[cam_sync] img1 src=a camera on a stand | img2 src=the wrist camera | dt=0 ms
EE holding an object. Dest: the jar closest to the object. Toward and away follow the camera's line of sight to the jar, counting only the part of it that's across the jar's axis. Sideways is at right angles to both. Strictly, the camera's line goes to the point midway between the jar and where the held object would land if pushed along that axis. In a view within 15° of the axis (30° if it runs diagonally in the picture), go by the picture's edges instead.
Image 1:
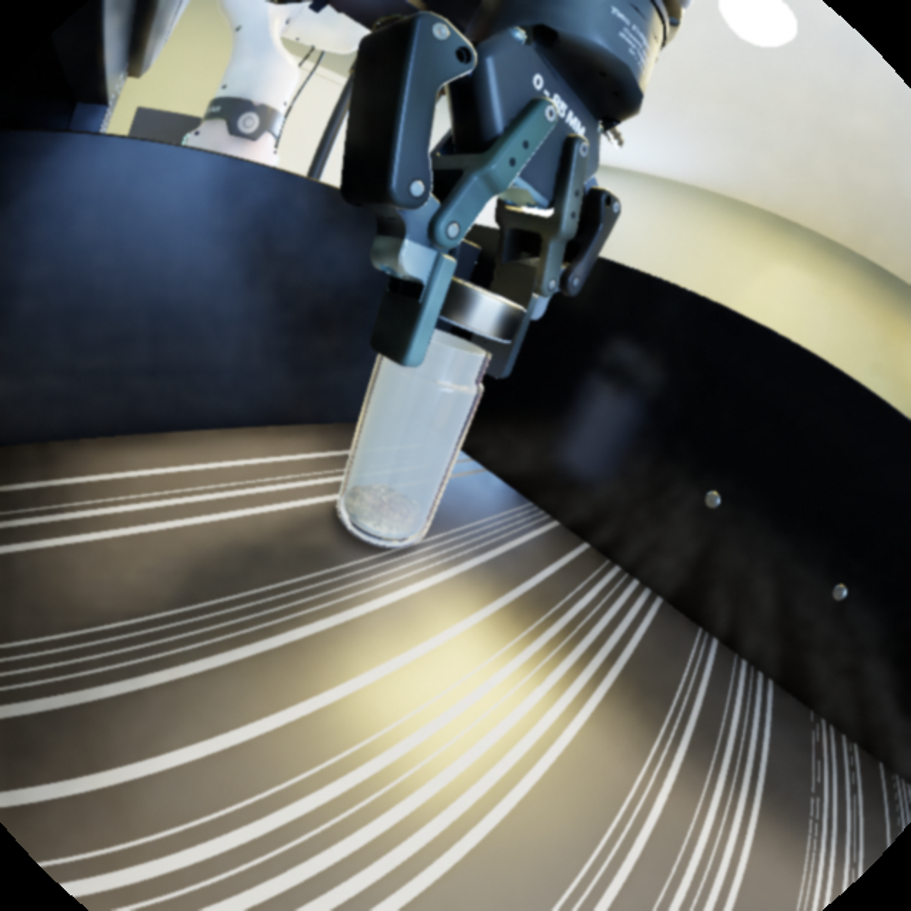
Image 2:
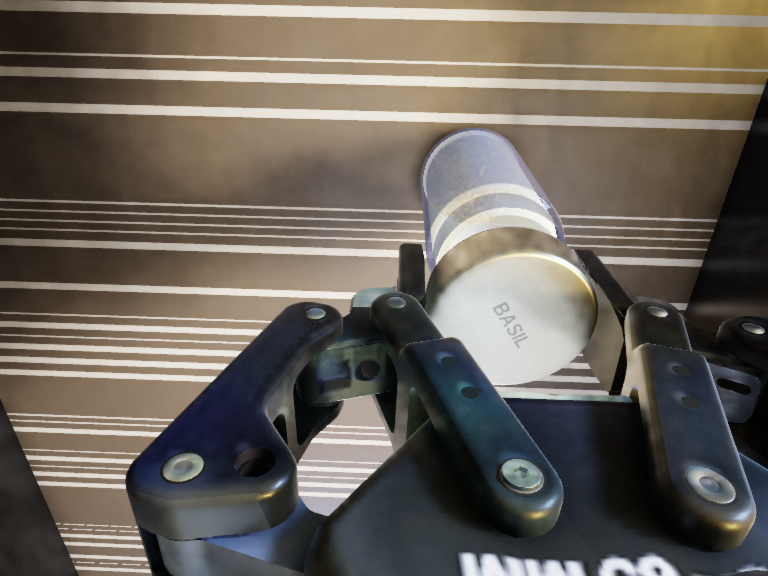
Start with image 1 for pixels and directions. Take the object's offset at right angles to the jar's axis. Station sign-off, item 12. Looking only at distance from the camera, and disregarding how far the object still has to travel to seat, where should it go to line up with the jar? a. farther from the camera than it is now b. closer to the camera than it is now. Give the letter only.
a
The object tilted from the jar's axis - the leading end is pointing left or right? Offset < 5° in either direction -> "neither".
neither
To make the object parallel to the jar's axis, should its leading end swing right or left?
right
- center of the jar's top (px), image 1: [433, 365]
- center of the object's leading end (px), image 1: [456, 317]
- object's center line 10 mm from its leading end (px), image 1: [467, 293]
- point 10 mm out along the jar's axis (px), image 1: [441, 342]
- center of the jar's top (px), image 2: [495, 252]
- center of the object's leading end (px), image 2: [503, 295]
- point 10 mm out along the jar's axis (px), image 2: [500, 267]
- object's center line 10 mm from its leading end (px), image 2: [509, 316]
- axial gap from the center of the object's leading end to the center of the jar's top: 21 mm
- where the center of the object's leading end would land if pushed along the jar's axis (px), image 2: [492, 261]
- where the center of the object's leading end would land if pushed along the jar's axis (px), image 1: [438, 369]
